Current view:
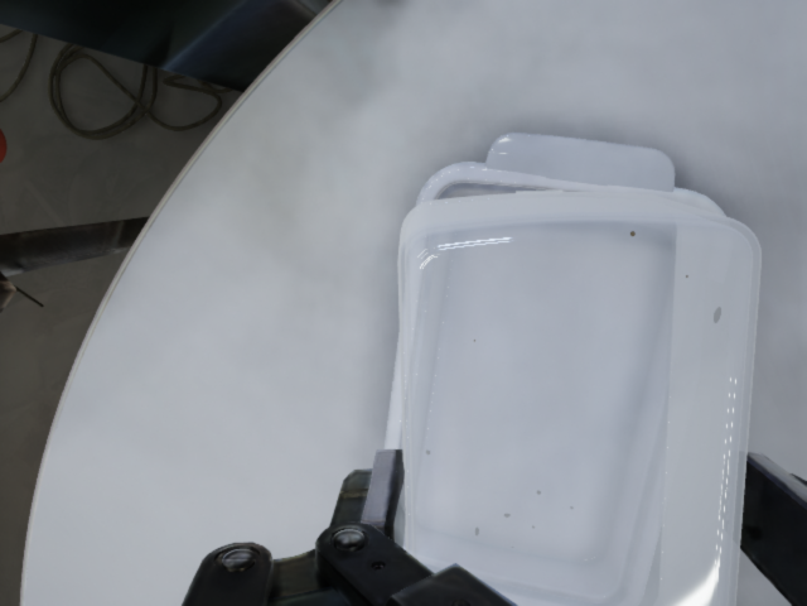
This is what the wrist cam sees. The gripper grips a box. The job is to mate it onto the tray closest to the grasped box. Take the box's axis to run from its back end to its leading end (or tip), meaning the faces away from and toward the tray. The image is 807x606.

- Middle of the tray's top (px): [533, 409]
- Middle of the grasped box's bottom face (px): [536, 419]
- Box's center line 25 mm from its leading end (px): [548, 451]
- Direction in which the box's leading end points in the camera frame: [0.08, -0.17, 0.98]
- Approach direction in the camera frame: [0.19, -0.21, 0.96]
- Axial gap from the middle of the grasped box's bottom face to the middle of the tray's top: 9.5 mm
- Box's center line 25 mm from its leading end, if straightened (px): [537, 454]
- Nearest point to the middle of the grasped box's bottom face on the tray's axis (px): [533, 420]
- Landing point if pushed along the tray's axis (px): [535, 408]

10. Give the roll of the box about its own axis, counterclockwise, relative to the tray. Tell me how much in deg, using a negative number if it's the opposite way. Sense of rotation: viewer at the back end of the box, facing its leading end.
9

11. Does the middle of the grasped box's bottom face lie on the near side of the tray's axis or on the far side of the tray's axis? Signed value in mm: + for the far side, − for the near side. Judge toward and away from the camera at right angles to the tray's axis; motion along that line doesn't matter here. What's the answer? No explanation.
-0.2

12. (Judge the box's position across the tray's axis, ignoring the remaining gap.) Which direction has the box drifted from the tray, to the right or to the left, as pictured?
It has drifted to the right.

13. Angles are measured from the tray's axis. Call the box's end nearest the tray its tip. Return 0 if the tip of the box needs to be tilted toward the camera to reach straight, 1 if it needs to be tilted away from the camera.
0

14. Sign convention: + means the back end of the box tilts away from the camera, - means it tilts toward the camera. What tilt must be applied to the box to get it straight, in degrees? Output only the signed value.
+2

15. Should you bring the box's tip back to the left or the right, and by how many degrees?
The right, 7°
